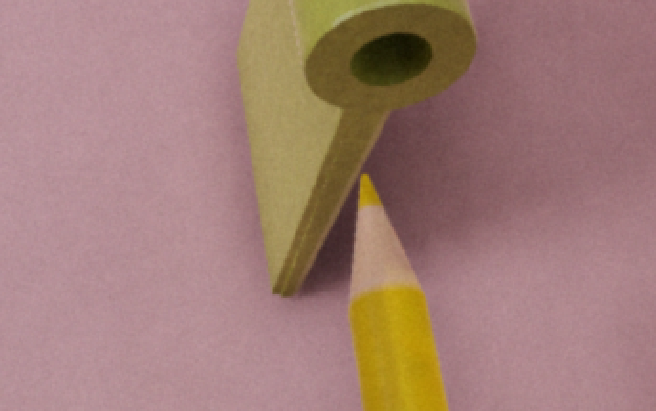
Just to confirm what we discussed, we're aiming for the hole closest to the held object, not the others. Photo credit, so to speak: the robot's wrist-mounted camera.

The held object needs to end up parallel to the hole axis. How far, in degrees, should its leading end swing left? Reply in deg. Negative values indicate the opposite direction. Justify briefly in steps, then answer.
Leading end at (364, 175)
20 mm back along its center line: (399, 374)
If it were straight, that would be at (405, 368)
The difference has a component of 7.9 px left
At about 11.34 px/mm, that's 7.9 / 11.34 = 0.7 mm
Its rear end leans asin(0.7 / 20) = 2° that way, so its leading end points right
So: +2
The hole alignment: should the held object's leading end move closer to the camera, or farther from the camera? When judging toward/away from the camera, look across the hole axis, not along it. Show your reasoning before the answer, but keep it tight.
Leading end at (364, 175), hole at (391, 60)
Gap along the axis ≈ 8.6 mm
Pushed straight in, it lands at (349, 105)
Its miss has a component of 33.8 px farther from the camera
Scale that way ≈ 5.72 px/mm
Offset = 33.8 / 5.72 = 5.9 mm
So: Closer
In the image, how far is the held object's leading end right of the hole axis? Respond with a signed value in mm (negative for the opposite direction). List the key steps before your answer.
Leading end at (364, 175), hole at (391, 60)
Gap along the axis ≈ 8.6 mm
Pushed straight in, it lands at (349, 105)
Its miss has a component of 51.5 px left
Scale that way ≈ 9.96 px/mm
Offset = 51.5 / 9.96 = 5.2 mm
So: -5.2
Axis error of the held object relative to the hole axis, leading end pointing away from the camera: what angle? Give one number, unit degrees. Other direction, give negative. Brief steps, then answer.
Leading end at (364, 175)
20 mm back along its center line: (399, 374)
If it were straight, that would be at (405, 368)
The difference has a component of 5.9 px farther from the camera
At about 4.28 px/mm, that's 5.9 / 4.28 = 1.4 mm
Its rear end leans asin(1.4 / 20) = 4° that way, so its leading end points closer to the camera
So: -4
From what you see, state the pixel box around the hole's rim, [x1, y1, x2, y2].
[349, 33, 433, 86]
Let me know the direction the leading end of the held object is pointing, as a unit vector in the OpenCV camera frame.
[-0.18, -0.82, 0.54]
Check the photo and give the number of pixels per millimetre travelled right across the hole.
10.2
